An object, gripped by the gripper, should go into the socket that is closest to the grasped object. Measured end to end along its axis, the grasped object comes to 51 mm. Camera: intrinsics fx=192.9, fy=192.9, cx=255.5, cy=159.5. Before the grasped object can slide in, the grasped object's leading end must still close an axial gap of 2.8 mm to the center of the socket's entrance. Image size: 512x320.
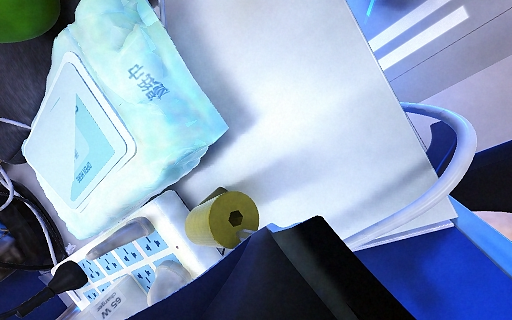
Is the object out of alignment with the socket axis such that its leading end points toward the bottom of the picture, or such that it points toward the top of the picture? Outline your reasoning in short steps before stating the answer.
Leading end at (238, 234)
10 mm back along its center line: (248, 236)
If it were straight, that would be at (247, 233)
The difference has a component of 2.9 px toward the bottom of the picture
At about 2.36 px/mm, that's 2.9 / 2.36 = 1.2 mm
Its back end leans asin(1.2 / 10) = 7° that way, so its leading end points toward the top of the picture
Answer: up
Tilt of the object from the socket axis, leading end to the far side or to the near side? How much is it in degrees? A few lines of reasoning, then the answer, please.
Leading end at (238, 234)
10 mm back along its center line: (248, 236)
If it were straight, that would be at (247, 233)
The difference has a component of 0.5 px to the far side
At about 1.96 px/mm, that's 0.5 / 1.96 = 0.3 mm
Its back end leans asin(0.3 / 10) = 2° that way, so its leading end points to the near side
Answer: 2 deg to the near side
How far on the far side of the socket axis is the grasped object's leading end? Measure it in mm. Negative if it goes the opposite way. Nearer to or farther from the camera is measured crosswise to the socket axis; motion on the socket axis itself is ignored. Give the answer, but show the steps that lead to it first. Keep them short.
Leading end at (238, 234), socket at (235, 218)
Gap along the axis ≈ 2.8 mm
Pushed straight in, it lands at (235, 234)
Its miss has a component of 1.4 px to the near side
Scale that way ≈ 1.79 px/mm
Offset = 1.4 / 1.79 = 0.8 mm
Answer: -0.8
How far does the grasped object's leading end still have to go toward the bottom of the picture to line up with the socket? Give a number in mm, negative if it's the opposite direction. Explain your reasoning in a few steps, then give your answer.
Leading end at (238, 234), socket at (235, 218)
Gap along the axis ≈ 2.8 mm
Pushed straight in, it lands at (235, 234)
Its miss has a component of 15.6 px toward the bottom of the picture
Scale that way ≈ 2.05 px/mm
Offset = 15.6 / 2.05 = 7.6 mm
Answer: -7.6
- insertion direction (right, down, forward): [-0.50, 0.33, 0.80]
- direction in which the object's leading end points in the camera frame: [-0.53, 0.20, 0.82]
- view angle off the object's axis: 28 deg
